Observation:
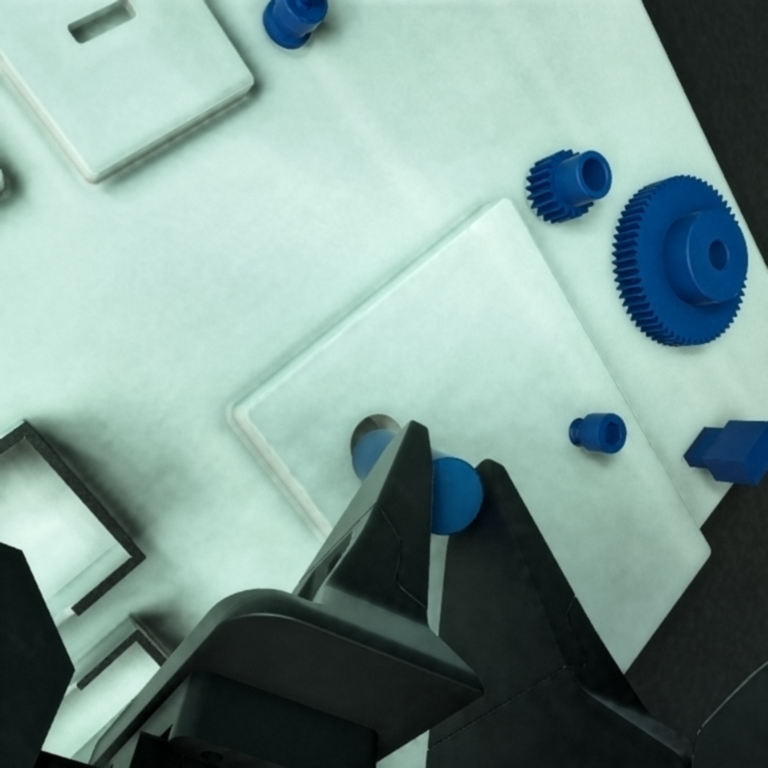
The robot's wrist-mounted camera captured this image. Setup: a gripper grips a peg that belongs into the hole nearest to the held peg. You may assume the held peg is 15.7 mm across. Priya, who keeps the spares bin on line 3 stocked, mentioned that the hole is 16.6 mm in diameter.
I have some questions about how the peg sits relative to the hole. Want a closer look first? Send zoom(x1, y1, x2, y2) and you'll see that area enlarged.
zoom(310, 310, 580, 580)
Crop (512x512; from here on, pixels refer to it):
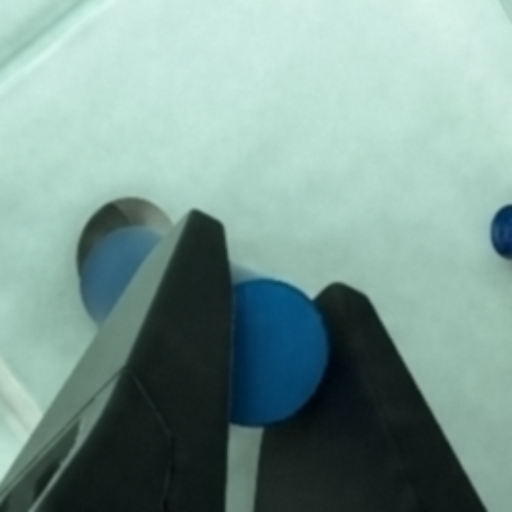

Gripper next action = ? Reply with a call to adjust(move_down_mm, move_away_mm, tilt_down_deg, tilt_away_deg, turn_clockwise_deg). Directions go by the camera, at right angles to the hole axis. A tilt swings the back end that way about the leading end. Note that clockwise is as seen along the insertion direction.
adjust(-3.4, 1.4, -6, 12, 0)
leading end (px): (133, 281)
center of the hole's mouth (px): (130, 256)
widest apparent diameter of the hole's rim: 118 px
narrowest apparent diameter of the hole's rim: 102 px
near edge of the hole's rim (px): (78, 249)
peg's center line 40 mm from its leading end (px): (232, 337)
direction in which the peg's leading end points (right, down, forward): [-0.28, -0.05, 0.96]
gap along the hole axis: 4.4 mm
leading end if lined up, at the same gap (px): (145, 258)
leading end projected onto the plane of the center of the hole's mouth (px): (119, 279)
